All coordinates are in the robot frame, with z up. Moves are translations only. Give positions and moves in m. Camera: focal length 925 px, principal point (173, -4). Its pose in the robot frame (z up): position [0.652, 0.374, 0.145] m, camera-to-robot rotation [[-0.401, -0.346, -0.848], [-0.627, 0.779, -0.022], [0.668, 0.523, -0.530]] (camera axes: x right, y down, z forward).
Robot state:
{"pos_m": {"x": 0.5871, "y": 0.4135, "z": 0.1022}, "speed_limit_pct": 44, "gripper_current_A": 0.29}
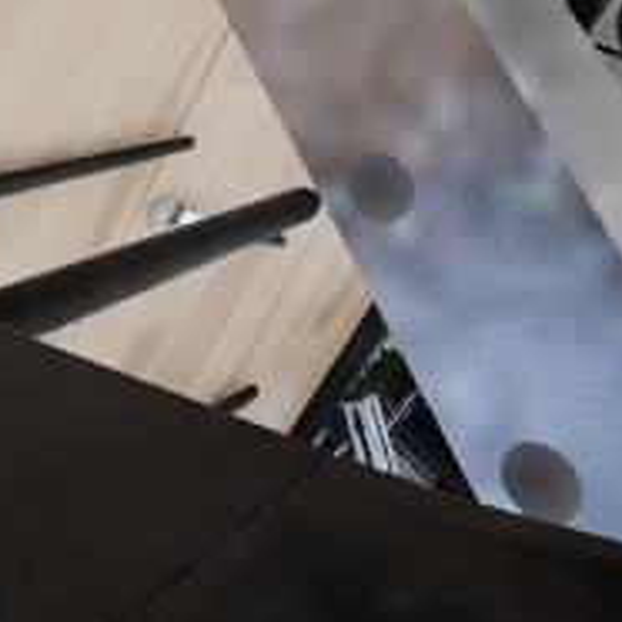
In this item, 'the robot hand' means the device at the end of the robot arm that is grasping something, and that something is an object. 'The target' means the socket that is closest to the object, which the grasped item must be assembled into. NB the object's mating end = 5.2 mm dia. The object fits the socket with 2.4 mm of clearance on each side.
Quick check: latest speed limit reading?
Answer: 44%
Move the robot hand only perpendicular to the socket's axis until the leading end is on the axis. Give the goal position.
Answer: {"x": 0.5899, "y": 0.4073, "z": 0.1087}
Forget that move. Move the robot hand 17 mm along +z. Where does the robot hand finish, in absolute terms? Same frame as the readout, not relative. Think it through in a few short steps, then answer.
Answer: Now at {"x": 0.5871, "y": 0.4135, "z": 0.1022}
Move by {"x": 0.0000, "y": 0.0000, "z": 0.0170}
x: 0.5871 + 0.0000 = 0.5871
y: 0.4135 + 0.0000 = 0.4135
z: 0.1022 + 0.0170 = 0.1192
=> {"x": 0.5871, "y": 0.4135, "z": 0.1192}
